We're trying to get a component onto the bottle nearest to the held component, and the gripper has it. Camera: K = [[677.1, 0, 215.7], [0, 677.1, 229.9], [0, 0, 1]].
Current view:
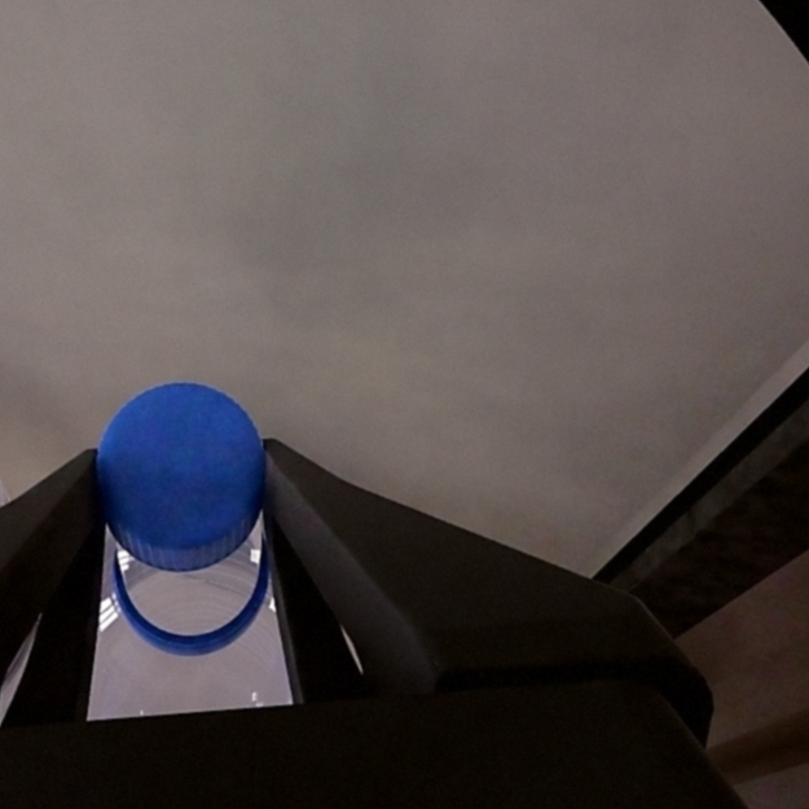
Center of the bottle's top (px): (189, 535)
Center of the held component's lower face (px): (182, 483)
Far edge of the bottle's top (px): (184, 467)
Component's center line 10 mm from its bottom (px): (181, 463)
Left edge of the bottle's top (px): (116, 542)
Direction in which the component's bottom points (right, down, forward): [-0.01, 0.63, 0.77]
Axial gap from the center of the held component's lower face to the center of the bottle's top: 4.2 mm
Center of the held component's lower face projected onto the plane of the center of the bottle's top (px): (183, 494)
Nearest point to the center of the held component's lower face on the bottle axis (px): (188, 525)
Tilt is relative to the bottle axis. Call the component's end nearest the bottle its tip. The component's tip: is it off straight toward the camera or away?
Away, by 7°.
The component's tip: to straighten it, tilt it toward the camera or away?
Toward, by 7°.
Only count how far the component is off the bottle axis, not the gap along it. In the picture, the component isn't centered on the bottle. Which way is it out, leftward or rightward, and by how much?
Leftward, 0.6 mm
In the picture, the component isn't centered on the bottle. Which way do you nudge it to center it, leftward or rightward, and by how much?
Rightward, 0.6 mm
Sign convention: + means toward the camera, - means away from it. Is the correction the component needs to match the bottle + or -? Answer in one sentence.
The correction is +.
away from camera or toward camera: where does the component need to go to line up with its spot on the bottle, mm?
toward camera, 7.6 mm
